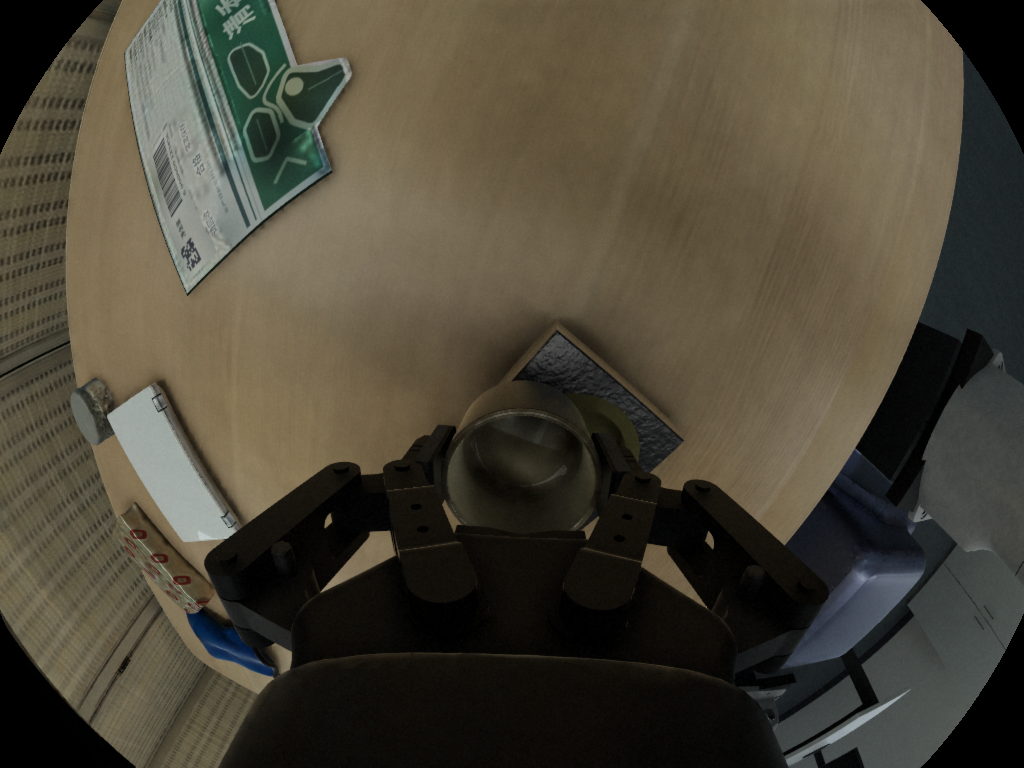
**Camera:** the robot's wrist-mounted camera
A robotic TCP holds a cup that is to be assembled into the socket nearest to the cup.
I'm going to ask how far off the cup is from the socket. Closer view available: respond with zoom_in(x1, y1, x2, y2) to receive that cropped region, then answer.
zoom_in(320, 200, 660, 540)
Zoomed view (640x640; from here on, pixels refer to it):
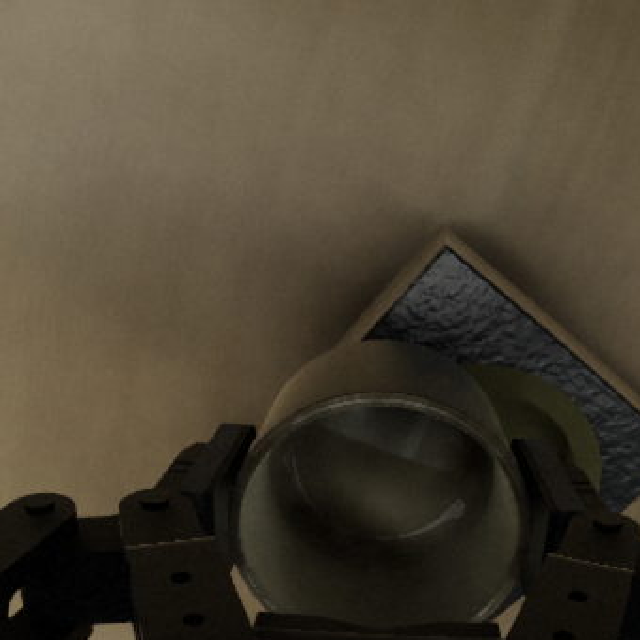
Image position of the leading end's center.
(382, 453)
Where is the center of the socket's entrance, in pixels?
(469, 487)
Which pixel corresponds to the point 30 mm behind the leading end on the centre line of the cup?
(380, 515)
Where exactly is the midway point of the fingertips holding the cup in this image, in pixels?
(381, 478)
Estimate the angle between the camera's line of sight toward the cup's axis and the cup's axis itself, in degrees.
24°
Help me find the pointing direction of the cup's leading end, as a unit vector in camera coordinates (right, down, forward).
[0.04, -0.26, 0.96]
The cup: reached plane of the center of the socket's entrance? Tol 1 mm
No
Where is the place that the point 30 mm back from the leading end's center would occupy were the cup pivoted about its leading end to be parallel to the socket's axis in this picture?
(378, 532)
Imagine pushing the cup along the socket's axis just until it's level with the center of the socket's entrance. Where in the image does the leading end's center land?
(384, 418)
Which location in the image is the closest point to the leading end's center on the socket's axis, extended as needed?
(474, 525)
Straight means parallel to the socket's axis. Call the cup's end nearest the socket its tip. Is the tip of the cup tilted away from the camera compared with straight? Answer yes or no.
yes
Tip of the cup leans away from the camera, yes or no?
Yes
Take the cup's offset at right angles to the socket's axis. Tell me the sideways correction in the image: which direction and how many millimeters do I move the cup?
Right, 21.1 mm
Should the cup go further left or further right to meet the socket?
right
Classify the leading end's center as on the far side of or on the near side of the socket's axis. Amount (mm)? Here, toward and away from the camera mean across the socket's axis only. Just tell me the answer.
Near side, 22.6 mm
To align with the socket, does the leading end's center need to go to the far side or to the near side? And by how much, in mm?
Far side, 22.6 mm
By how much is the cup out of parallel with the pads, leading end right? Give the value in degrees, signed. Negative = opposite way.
0
